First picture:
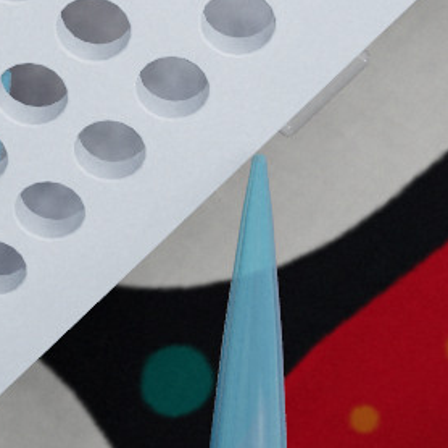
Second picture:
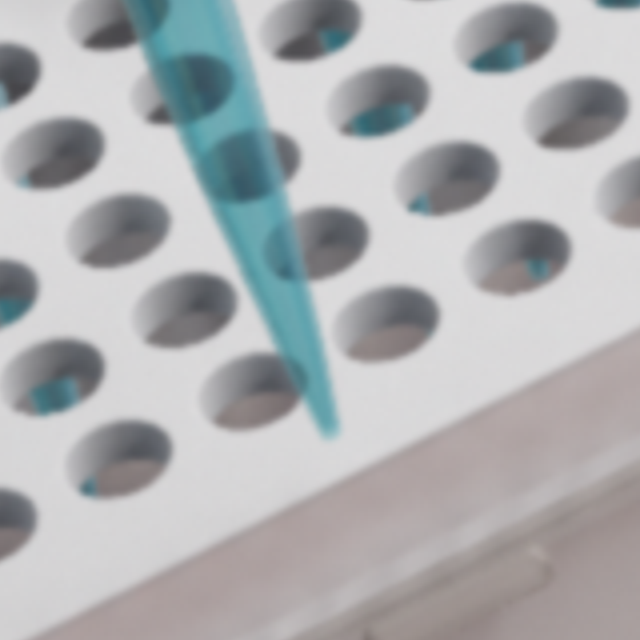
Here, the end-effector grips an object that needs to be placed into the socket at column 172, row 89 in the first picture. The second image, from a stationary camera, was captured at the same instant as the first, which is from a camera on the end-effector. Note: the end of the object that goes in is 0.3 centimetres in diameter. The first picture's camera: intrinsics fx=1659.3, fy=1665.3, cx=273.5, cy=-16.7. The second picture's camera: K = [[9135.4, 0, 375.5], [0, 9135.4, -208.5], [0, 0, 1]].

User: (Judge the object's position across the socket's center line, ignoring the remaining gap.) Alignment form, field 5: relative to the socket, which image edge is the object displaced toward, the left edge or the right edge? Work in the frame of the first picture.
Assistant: Right edge
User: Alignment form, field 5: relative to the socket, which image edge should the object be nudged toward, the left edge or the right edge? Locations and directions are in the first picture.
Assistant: Left edge
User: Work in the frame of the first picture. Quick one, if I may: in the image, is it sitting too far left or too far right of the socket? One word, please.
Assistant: right
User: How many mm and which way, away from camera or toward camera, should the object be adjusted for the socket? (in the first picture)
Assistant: 6 mm toward the camera.
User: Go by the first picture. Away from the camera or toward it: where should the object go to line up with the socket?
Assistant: Toward it
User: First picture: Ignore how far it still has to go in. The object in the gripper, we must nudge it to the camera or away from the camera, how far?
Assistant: To the camera, 6 mm.
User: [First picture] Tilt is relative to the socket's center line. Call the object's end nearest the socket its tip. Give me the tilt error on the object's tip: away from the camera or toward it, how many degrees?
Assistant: Toward the camera, 5.6°
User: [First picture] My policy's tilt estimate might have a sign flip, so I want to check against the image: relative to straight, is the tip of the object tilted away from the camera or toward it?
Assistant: The tip is tilted toward the camera.
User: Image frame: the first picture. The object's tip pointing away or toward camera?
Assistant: toward
